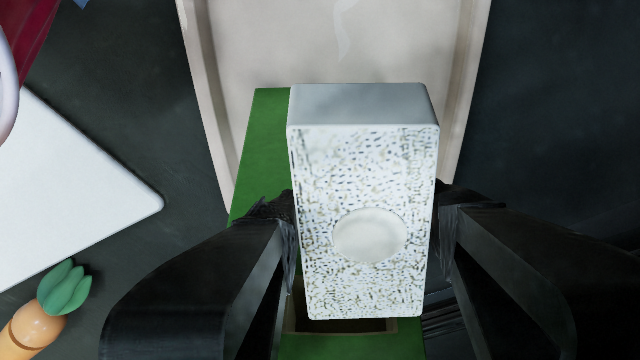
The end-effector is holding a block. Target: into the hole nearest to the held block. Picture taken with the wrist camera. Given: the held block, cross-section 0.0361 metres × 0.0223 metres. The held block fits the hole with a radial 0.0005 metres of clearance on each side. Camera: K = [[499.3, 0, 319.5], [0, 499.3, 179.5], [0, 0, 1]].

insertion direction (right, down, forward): [0.05, 0.72, 0.69]
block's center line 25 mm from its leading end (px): (362, 238)
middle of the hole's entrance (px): (339, 303)
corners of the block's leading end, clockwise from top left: (310, 269), (412, 265), (421, 316), (308, 320)
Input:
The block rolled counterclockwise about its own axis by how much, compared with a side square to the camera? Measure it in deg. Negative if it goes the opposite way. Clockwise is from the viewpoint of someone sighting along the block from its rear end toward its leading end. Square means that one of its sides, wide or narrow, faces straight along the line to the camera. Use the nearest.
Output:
3
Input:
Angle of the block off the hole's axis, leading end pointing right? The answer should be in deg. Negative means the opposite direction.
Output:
1
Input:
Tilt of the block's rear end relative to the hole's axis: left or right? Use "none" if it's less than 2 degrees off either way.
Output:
none
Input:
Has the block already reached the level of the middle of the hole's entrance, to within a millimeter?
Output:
no
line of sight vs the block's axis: 39 degrees
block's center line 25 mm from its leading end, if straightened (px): (363, 244)
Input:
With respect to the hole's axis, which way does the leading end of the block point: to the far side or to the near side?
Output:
near side
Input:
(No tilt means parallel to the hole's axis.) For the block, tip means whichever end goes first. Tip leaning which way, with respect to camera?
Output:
Toward the camera.
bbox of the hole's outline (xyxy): [285, 276, 393, 333]
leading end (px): (362, 291)
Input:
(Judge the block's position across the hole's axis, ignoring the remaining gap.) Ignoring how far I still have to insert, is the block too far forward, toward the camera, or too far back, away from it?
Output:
It's too far forward.
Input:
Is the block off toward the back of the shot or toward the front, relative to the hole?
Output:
Toward the front
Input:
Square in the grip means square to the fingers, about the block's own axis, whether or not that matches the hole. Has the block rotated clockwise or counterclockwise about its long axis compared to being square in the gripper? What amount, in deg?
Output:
1 degree clockwise
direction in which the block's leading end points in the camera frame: [0.06, 0.79, 0.62]
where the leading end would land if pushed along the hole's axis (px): (362, 313)
